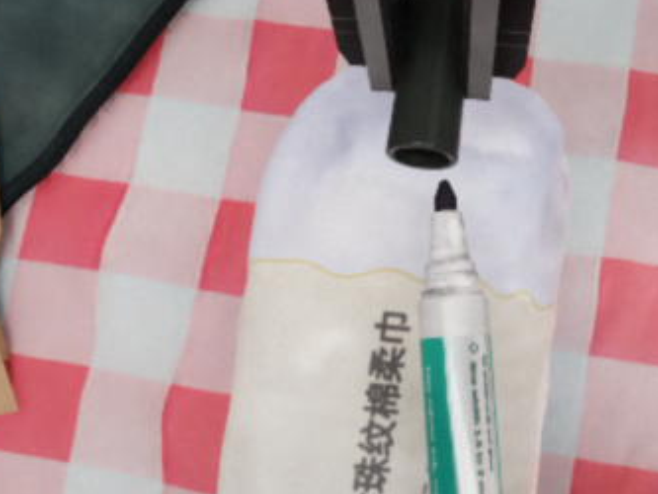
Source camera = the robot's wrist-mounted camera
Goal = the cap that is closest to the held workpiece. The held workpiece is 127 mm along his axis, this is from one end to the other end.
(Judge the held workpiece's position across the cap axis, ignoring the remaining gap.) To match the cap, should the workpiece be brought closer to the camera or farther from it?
Closer
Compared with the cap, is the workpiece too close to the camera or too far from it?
Too far
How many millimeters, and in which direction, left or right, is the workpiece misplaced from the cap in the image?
5.6 mm, right
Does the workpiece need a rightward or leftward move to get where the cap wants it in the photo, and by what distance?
Leftward, 5.6 mm
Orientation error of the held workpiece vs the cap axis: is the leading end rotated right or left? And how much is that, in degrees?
11° left
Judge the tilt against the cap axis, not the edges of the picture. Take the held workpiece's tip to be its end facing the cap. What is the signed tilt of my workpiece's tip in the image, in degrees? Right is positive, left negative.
-11°
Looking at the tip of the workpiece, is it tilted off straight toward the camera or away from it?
Toward
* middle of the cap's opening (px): (421, 158)
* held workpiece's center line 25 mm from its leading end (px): (451, 290)
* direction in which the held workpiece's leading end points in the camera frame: [-0.07, -1.00, 0.06]
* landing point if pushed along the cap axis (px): (445, 165)
